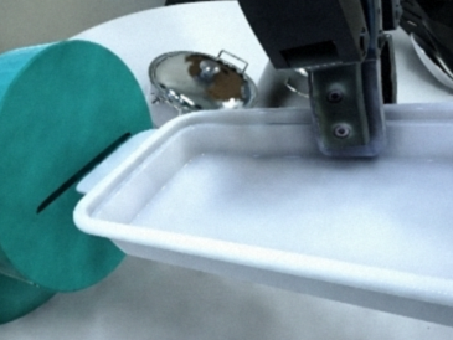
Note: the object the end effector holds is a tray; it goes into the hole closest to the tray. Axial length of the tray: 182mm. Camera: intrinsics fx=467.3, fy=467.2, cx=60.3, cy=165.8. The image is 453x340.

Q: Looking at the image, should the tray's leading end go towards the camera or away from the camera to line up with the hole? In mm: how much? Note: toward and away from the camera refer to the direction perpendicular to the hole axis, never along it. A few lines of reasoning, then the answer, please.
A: Leading end at (106, 159), hole at (87, 167)
Gap along the axis ≈ 12.5 mm
Pushed straight in, it lands at (85, 158)
Its miss has a component of 2.6 px towards the camera
Scale that way ≈ 1.35 px/mm
Offset = 2.6 / 1.35 = 1.9 mm
Answer: away, 1.9 mm
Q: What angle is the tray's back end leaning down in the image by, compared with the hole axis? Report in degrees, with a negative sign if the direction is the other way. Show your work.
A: Leading end at (106, 159)
50 mm back along its center line: (206, 165)
If it were straight, that would be at (206, 166)
The difference has a component of 1.5 px up in the image
At about 2.55 px/mm, that's 1.5 / 2.55 = 0.6 mm
Its back end leans asin(0.6 / 50) = 1° that way, so its leading end points down in the image
Answer: -1
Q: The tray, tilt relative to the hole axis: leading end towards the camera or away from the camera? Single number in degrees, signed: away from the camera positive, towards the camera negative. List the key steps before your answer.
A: If it were straight, the tray would be seen about 51° from end-on
It's seen about 51° from end-on
Its back end leans 51 - 51 = 0°
Answer: 0
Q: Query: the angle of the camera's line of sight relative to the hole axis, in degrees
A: 49 degrees
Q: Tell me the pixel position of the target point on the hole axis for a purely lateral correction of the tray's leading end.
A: (107, 169)
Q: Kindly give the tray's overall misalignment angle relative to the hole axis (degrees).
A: 1 degree
